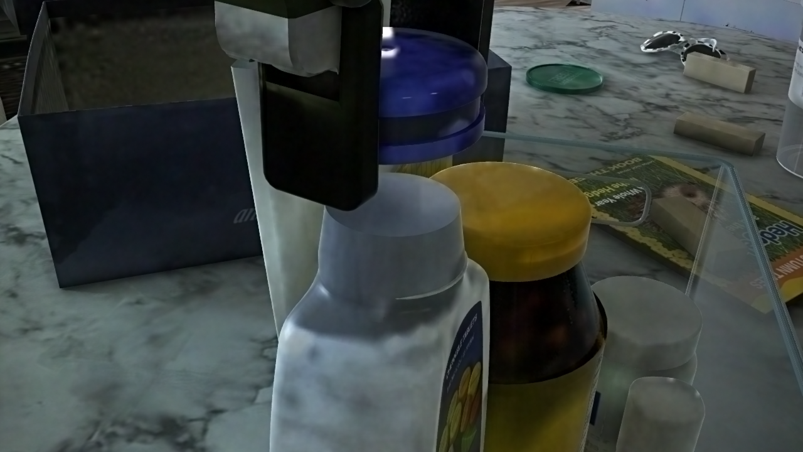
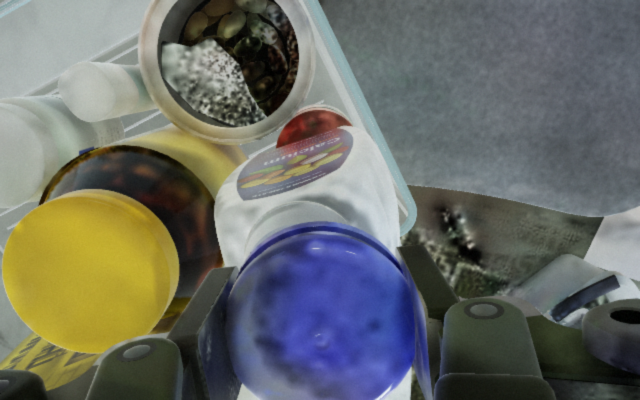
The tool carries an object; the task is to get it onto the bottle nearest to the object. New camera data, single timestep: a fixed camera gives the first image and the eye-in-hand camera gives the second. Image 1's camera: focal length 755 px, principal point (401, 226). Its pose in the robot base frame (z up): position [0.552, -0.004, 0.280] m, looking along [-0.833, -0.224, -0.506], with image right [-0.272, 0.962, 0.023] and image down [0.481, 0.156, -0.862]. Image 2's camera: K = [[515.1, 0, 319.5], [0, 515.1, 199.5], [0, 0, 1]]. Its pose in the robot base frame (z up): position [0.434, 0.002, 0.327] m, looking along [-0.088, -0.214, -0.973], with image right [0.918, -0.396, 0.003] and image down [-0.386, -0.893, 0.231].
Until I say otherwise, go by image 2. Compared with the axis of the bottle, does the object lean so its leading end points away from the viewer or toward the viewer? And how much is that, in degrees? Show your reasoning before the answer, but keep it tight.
If it were straight, the object would be seen about 25° from end-on
It's seen about 26° from end-on
Its rear end leans 26 - 25 = 1° away from the viewer, so its leading end points toward the viewer
Answer: toward, 1°
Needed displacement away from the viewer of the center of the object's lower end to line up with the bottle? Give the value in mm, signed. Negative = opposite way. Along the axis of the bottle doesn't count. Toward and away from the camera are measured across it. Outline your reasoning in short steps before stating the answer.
Image 2: leading end at (321, 306), bottle at (301, 278)
Image 1: leading end at (385, 124), bottle at (392, 201)
Let g be the gap along the axis, d the offset away from image 2's camera, and s the offset to the right in image 2
s ≈ 5.1 mm
In image 2 it looks 5.7 mm out along the axis: 0.38 g + 0.93 d - 0.05 s = 5.7
In image 1 it looks 15.7 mm out along the axis: 0.88 g + 0.32 d - 0.36 s = 15.7
Solving: g = 20.7 mm, d = -2.0 mm
Answer: 2.0
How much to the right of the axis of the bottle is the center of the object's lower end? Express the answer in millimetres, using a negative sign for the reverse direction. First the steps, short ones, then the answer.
Leading end at (321, 306), bottle at (301, 278)
Gap along the axis ≈ 20.7 mm
Pushed straight on, it lands at (320, 272)
Its miss has a component of 19.3 px to the right
Scale that way ≈ 3.78 px/mm
Offset = 19.3 / 3.78 = 5.1 mm
Answer: 5.1
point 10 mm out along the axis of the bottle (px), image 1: (393, 160)
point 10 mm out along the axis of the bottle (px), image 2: (299, 294)
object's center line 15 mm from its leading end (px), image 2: (321, 340)
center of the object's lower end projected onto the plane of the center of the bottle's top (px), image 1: (384, 212)
